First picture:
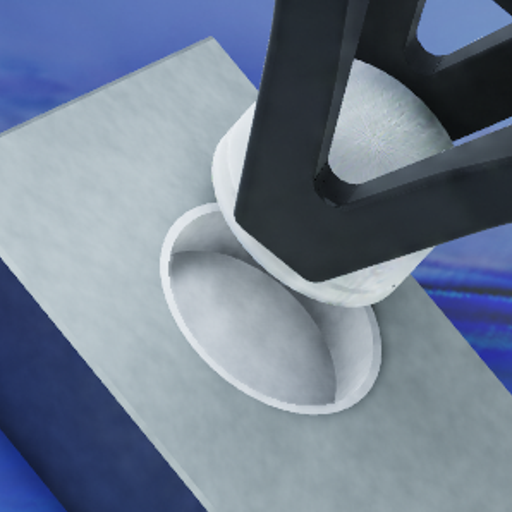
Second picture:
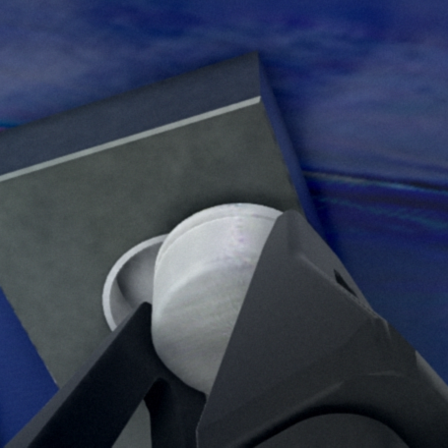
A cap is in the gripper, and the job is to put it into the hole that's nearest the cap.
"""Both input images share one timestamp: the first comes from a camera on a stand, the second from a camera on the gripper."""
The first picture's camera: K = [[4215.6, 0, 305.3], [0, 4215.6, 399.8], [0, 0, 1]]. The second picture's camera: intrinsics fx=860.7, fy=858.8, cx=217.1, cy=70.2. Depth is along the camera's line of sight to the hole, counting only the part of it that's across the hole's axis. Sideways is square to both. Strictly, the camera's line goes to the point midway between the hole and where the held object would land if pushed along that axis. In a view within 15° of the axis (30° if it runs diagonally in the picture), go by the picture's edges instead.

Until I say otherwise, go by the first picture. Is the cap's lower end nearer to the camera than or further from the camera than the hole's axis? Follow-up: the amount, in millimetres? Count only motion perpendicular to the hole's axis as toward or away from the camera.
14.0 mm further

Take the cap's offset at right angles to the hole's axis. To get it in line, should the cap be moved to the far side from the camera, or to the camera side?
To the camera side, 14.0 mm.

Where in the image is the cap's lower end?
x=309, y=212

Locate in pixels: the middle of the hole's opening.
x=272, y=306

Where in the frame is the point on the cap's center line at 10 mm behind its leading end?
x=349, y=169

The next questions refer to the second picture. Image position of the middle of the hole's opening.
x=190, y=304

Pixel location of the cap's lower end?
x=238, y=273

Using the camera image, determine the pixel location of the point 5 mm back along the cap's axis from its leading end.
x=239, y=291

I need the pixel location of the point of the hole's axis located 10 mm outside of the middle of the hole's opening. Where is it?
x=188, y=340

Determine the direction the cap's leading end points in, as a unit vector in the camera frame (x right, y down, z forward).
[-0.01, -0.43, 0.90]

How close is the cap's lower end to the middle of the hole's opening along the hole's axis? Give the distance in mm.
4.9 mm

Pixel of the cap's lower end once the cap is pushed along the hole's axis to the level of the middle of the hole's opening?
x=238, y=257

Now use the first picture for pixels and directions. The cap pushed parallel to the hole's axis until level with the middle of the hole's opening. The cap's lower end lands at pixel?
x=290, y=233
